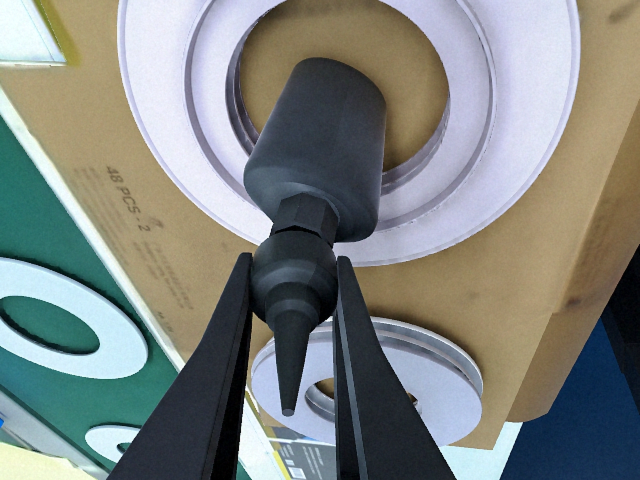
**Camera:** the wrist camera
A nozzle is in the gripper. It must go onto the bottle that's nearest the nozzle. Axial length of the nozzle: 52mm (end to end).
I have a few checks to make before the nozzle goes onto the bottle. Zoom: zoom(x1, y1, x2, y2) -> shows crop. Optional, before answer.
zoom(70, 110, 440, 480)
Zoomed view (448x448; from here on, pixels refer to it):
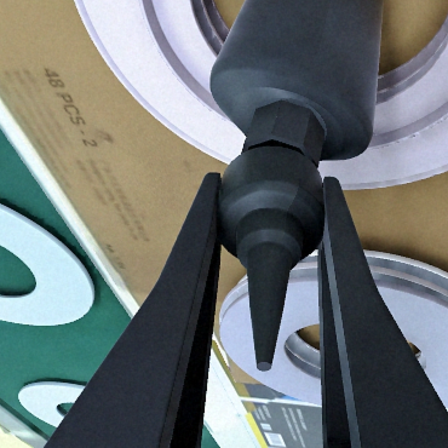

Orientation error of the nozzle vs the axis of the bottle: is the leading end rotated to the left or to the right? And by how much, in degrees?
left, 7°

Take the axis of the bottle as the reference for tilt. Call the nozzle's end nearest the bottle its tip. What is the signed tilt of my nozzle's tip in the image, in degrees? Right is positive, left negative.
-7°

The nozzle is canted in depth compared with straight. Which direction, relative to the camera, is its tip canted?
Away from the camera

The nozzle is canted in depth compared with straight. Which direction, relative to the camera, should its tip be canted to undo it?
Toward the camera

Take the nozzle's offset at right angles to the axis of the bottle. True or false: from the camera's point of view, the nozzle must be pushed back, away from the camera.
False
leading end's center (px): (272, 188)
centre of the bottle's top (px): (277, 165)
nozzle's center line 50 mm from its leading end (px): (264, 356)
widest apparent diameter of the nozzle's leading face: 102 px
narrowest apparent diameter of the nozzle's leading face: 83 px
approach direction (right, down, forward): [0.15, -0.69, 0.71]
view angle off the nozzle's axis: 36°
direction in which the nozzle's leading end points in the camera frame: [-0.02, -0.54, 0.84]
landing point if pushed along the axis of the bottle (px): (275, 177)
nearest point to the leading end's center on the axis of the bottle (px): (274, 177)
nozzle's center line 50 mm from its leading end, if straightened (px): (220, 383)
